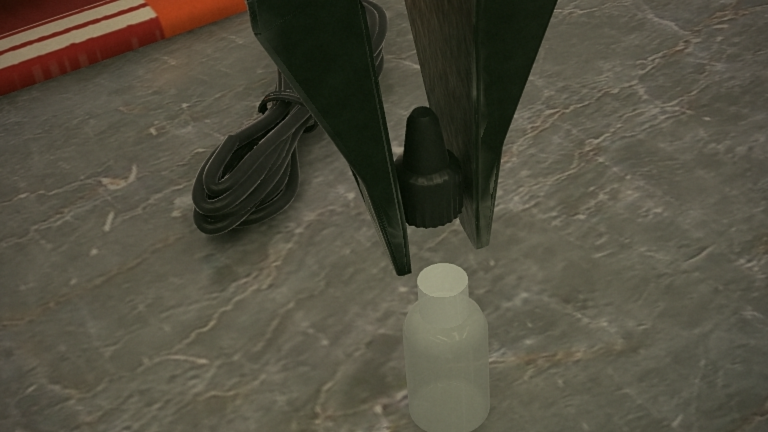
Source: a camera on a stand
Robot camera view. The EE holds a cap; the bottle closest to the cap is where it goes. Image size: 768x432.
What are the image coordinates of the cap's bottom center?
(428, 206)

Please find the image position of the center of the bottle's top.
(442, 280)

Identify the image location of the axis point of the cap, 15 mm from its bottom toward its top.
(424, 152)

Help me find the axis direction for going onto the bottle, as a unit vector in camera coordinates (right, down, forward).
[0.07, 0.76, 0.64]

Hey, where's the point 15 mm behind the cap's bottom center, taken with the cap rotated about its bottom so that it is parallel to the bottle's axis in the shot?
(425, 152)

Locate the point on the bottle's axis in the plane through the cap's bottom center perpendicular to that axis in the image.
(438, 204)

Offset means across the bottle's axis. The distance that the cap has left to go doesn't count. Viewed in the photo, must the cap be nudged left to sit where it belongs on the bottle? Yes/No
No

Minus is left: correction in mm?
2.1 mm

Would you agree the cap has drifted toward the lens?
Yes

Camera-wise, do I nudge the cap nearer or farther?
farther

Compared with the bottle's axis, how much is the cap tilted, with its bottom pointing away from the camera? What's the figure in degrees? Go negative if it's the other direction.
-0.8
